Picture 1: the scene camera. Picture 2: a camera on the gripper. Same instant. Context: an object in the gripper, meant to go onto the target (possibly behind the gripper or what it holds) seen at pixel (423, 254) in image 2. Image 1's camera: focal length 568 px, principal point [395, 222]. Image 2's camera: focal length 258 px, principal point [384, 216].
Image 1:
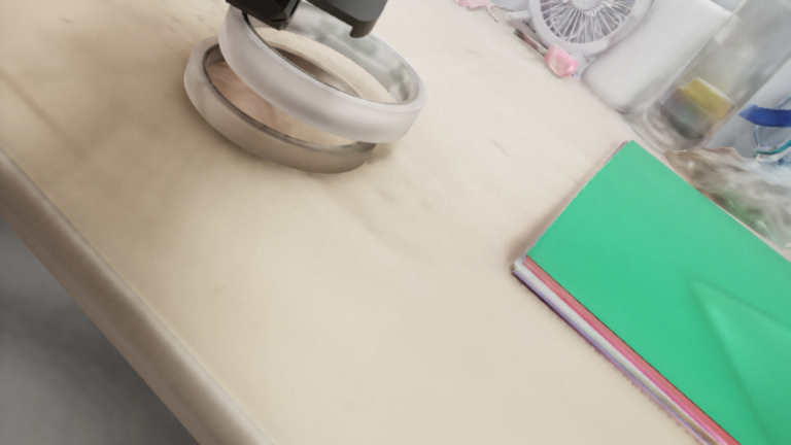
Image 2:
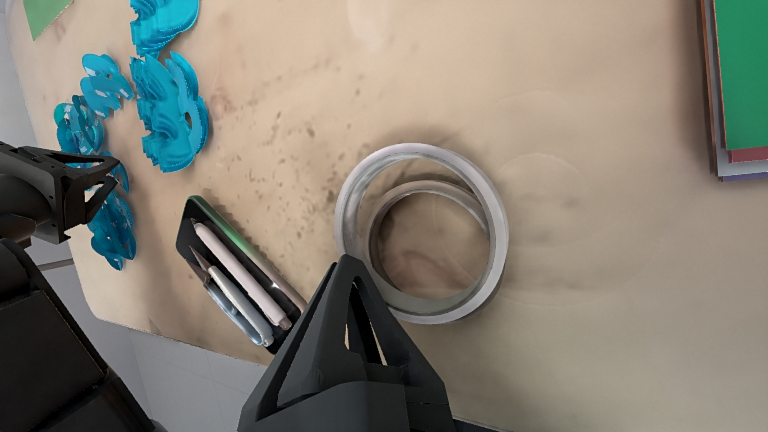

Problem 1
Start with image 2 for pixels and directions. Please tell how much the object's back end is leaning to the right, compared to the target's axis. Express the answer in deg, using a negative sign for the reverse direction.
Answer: 0
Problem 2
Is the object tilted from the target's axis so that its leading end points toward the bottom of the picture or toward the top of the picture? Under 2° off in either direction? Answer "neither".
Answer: neither
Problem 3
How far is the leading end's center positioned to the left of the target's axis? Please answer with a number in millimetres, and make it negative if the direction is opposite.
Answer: 2.2
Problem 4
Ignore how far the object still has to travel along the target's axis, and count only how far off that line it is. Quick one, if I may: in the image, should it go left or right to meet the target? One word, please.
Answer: right
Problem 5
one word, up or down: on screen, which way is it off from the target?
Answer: up
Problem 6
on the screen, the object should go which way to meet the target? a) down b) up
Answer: a
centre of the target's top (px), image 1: [292, 91]
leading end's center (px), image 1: [320, 78]
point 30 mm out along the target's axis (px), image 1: [319, 30]
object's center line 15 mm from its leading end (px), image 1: [334, 49]
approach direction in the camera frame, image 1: [-0.46, 0.70, 0.54]
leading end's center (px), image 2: [417, 230]
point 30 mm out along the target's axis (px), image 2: [403, 272]
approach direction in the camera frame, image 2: [0.47, -0.16, 0.87]
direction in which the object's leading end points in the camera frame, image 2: [0.48, -0.15, 0.87]
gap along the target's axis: 5.8 mm
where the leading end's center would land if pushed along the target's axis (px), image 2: [421, 228]
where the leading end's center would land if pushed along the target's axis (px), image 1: [315, 88]
